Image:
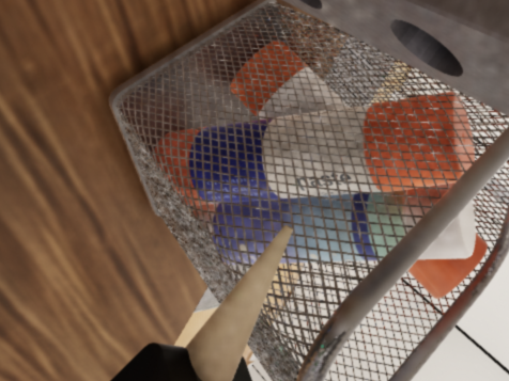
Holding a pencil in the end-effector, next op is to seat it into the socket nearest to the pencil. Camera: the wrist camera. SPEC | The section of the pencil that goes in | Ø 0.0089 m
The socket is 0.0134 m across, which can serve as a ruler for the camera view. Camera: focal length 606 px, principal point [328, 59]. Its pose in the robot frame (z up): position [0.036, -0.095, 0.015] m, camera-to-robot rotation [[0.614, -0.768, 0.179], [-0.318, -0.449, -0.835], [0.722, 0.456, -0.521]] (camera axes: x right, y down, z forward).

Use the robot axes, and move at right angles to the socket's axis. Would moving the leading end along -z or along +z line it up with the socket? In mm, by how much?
0.6 mm +z

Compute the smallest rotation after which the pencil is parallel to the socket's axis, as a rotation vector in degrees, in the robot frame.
[0, -4, -7]

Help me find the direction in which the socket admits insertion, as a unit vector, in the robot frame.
[1.00, 0.00, 0.00]

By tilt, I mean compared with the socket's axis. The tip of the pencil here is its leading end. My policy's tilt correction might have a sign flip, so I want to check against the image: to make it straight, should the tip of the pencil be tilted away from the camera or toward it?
The tip should be tilted away from the camera.

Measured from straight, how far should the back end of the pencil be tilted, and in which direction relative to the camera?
5°, toward the camera

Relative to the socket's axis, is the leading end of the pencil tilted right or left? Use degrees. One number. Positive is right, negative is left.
-7

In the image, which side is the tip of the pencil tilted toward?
Left

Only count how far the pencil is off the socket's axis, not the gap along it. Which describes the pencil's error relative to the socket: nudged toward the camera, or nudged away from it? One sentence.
It's nudged away from the camera.

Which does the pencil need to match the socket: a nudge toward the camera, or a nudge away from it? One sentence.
It needs a nudge toward the camera.

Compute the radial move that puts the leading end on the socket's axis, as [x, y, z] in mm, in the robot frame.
[0.0, 1.5, 0.6]

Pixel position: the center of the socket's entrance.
[425, 48]

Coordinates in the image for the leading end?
[289, 226]

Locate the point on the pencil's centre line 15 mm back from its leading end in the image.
[234, 319]

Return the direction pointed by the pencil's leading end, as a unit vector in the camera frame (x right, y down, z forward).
[0.51, -0.85, 0.11]

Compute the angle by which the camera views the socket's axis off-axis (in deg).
73

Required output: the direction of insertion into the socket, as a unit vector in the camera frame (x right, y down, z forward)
[0.61, -0.77, 0.18]

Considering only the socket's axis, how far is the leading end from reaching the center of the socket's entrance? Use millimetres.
33.4 mm

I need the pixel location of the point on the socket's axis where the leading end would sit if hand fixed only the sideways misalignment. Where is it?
[288, 227]

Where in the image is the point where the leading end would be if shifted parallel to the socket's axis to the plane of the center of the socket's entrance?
[424, 51]
